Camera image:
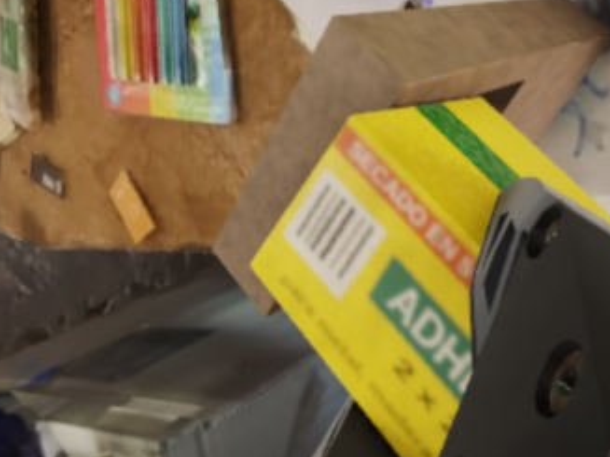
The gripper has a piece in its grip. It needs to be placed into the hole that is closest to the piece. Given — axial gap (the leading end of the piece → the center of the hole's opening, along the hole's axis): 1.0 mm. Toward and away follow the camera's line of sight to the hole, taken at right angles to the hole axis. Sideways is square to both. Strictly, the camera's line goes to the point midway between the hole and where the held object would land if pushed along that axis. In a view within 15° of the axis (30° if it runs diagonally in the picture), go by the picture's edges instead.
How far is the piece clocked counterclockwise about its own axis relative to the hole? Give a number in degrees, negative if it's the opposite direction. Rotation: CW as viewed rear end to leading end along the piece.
-7
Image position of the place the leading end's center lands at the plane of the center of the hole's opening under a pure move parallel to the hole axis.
(372, 166)
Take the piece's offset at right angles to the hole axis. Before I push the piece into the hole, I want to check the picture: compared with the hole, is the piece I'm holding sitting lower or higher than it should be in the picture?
lower
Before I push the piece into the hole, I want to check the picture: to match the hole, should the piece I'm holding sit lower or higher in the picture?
higher
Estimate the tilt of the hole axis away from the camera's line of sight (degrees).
74 deg
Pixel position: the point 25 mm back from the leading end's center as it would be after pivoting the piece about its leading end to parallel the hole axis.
(451, 247)
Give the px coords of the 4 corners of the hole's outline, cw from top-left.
(414, 114), (525, 79), (454, 183), (335, 242)
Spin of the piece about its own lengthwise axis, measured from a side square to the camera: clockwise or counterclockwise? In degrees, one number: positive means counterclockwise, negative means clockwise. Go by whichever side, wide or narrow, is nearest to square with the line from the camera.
30
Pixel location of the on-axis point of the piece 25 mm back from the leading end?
(451, 247)
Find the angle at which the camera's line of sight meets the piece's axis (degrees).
70 deg
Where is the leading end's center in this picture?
(375, 169)
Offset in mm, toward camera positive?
31.6 mm
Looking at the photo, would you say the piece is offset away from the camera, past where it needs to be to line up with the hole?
No
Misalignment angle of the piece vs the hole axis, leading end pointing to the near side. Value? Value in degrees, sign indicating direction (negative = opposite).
-1
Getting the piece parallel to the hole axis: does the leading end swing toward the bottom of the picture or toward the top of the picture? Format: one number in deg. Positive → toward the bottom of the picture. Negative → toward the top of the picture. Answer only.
0
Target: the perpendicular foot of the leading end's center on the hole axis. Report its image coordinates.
(440, 157)
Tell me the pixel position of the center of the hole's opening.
(438, 154)
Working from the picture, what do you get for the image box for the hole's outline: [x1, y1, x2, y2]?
[335, 79, 525, 242]
